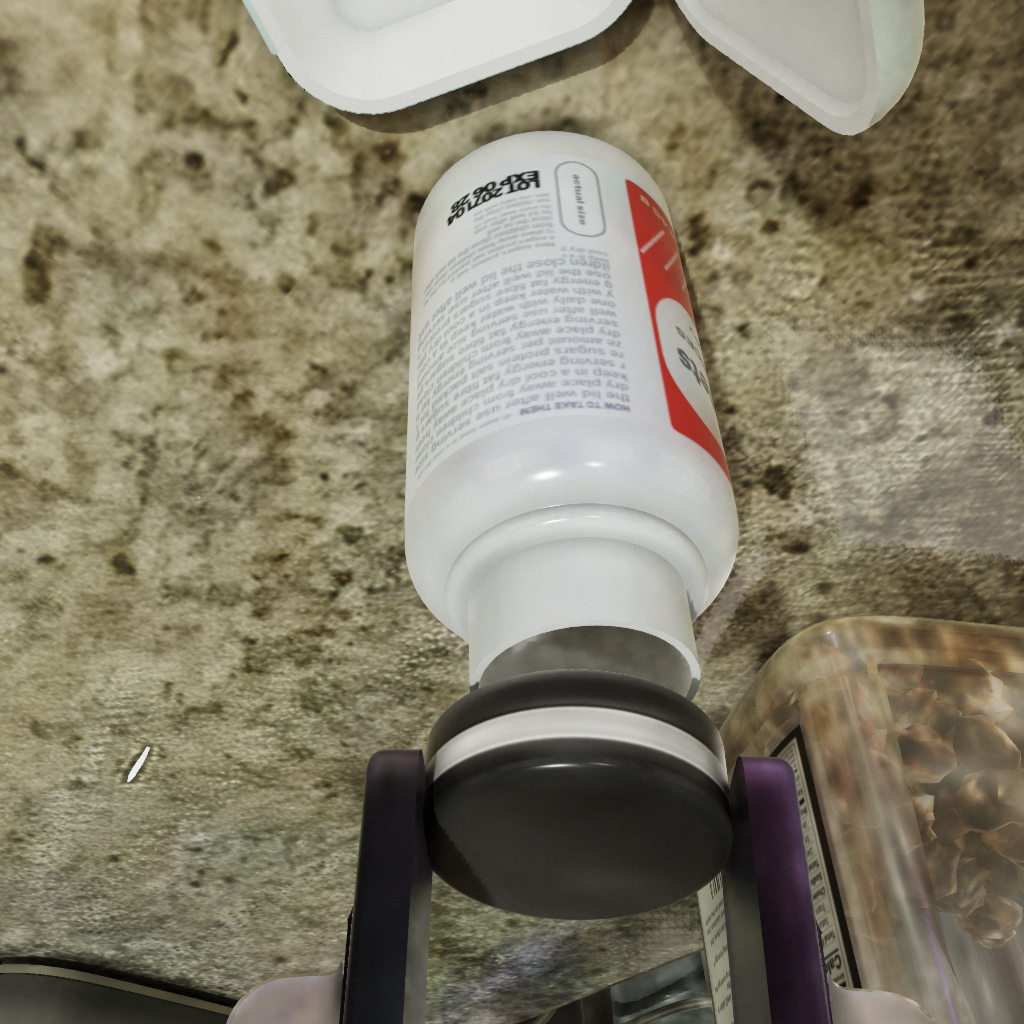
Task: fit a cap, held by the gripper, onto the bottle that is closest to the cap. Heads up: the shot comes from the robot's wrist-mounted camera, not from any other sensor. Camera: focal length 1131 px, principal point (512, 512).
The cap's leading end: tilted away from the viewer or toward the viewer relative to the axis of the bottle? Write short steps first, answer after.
Leading end at (573, 756)
10 mm back along its center line: (574, 823)
If it were straight, that would be at (579, 825)
The difference has a component of 2.3 px toward the viewer
At about 3.49 px/mm, that's 2.3 / 3.49 = 0.7 mm
Its rear end leans asin(0.7 / 10) = 4° that way, so its leading end points away from the viewer
=> Away
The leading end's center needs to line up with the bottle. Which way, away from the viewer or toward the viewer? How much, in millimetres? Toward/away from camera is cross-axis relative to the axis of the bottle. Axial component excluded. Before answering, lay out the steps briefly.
Leading end at (573, 756), bottle at (584, 688)
Gap along the axis ≈ 8.1 mm
Pushed straight on, it lands at (569, 704)
Its miss has a component of 15.0 px away from the viewer
Scale that way ≈ 3.86 px/mm
Offset = 15.0 / 3.86 = 3.9 mm
=> 3.9 mm toward
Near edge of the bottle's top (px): (579, 620)
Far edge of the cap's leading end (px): (580, 830)
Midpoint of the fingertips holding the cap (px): (575, 783)
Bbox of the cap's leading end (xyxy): [426, 666, 722, 830]
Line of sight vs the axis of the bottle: 58 degrees
